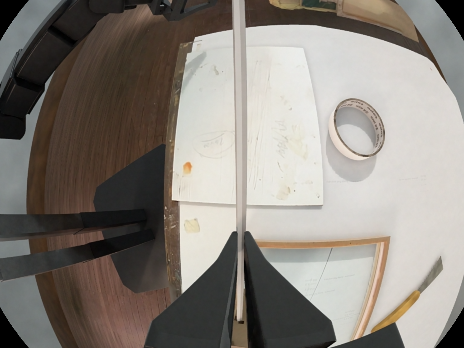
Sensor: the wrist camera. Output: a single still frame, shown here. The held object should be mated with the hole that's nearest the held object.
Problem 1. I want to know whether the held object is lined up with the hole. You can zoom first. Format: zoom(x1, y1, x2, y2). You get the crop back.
zoom(200, 248, 300, 348)
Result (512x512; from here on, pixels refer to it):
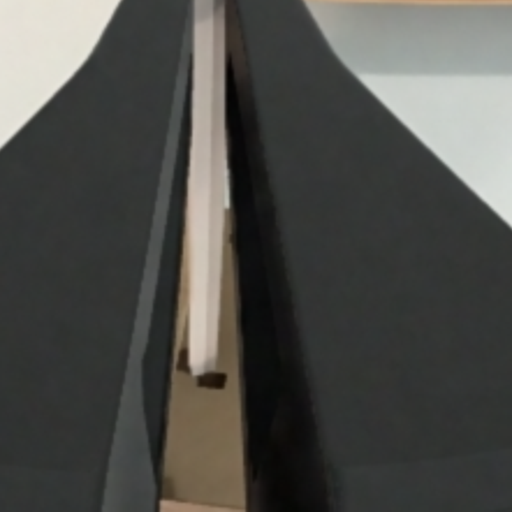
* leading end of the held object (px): [202, 367]
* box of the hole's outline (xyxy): [194, 369, 227, 390]
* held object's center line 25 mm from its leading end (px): [203, 323]
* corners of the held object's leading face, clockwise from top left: [188, 364], [212, 359], [216, 371], [192, 376]
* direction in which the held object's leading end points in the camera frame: [0.02, 0.92, 0.39]
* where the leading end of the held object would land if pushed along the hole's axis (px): [202, 367]
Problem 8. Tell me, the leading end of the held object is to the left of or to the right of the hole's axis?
left
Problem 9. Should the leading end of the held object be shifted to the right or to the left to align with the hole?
right
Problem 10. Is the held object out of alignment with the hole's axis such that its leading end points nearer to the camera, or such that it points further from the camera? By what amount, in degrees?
1 deg nearer
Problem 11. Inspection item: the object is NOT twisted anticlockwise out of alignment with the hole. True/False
False
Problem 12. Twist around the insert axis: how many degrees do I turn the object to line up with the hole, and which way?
23°, clockwise
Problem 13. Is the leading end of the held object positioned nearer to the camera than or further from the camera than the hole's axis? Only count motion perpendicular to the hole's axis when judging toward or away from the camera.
further
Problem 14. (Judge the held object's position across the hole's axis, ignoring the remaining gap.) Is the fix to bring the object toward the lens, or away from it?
Toward the lens, 3 mm.
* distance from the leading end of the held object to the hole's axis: 4 mm
